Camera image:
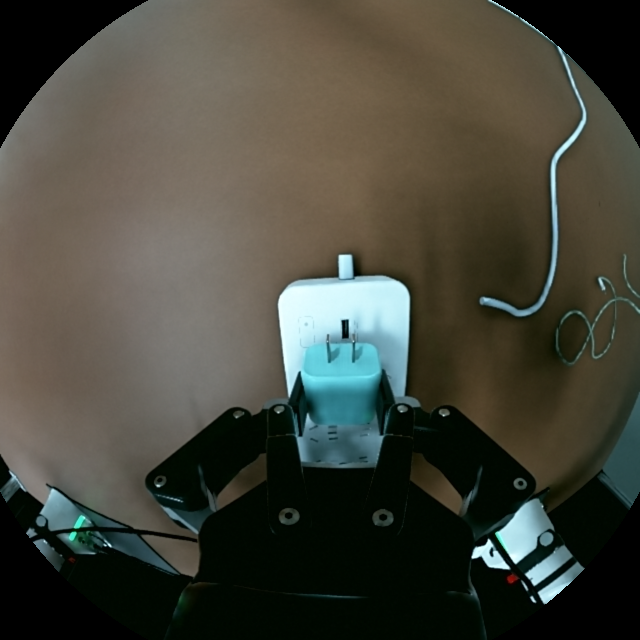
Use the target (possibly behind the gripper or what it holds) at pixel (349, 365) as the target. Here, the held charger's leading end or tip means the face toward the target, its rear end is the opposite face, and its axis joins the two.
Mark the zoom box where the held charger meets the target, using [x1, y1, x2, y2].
[130, 150, 460, 480]
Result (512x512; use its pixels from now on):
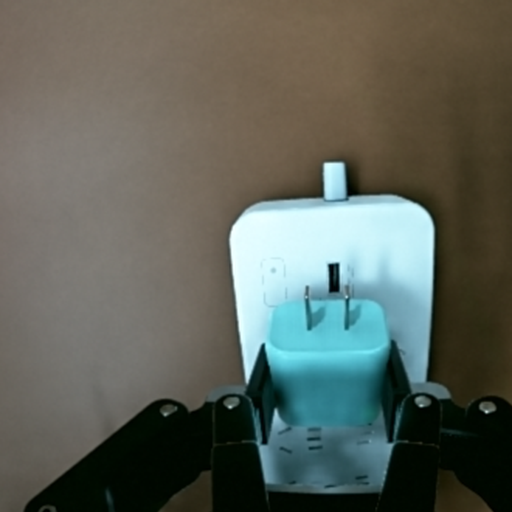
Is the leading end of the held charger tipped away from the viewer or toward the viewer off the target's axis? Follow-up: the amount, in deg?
Toward, 17 degrees
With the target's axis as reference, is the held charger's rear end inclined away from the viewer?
Yes
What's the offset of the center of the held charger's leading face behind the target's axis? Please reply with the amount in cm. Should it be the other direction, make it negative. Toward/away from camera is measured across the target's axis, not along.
-0.53
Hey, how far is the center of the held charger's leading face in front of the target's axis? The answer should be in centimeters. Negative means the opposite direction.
0.53
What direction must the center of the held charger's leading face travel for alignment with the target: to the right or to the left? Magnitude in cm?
Right, 0.51 cm
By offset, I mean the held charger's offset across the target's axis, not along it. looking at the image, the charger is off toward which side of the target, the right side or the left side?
the left side
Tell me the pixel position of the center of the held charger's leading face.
[328, 339]
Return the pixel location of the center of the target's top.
[339, 334]
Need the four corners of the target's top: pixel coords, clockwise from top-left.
[227, 215], [434, 203], [423, 420], [254, 439]
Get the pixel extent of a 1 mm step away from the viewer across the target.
2.0
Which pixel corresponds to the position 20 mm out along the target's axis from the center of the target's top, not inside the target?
[347, 354]
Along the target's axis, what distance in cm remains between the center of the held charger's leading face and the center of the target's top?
1.19 cm
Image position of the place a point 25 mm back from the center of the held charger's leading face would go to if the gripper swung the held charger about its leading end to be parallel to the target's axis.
[337, 368]
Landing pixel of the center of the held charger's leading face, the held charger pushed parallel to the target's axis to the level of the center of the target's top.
[325, 327]
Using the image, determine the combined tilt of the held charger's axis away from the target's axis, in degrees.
21 degrees
